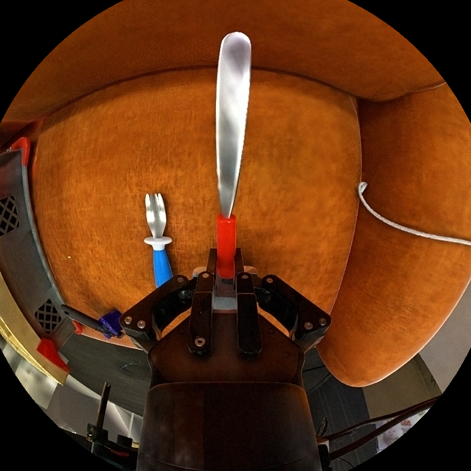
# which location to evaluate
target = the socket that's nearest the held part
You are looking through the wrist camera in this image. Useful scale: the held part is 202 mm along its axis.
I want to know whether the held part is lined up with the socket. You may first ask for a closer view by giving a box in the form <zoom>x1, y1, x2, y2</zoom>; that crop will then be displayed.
<zoom>200, 200, 300, 300</zoom>
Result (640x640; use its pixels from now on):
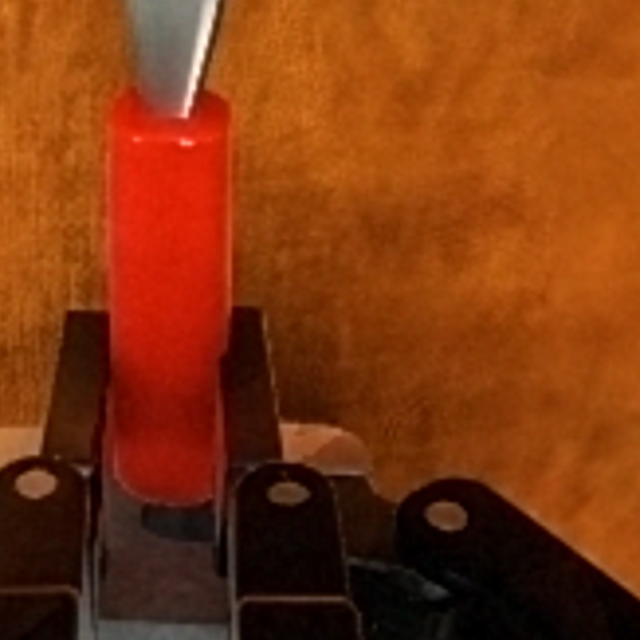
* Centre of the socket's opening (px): [197, 519]
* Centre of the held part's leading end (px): [170, 491]
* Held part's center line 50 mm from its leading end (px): [170, 287]
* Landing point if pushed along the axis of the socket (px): [170, 502]
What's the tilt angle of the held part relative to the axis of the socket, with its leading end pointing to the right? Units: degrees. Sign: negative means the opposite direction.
-0.7
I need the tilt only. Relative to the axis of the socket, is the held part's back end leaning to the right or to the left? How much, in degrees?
Right, 0.7°
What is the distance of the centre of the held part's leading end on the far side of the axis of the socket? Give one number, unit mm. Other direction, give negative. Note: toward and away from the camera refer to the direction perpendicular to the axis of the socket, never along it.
4
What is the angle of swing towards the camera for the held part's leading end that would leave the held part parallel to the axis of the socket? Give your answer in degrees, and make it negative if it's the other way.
18.7
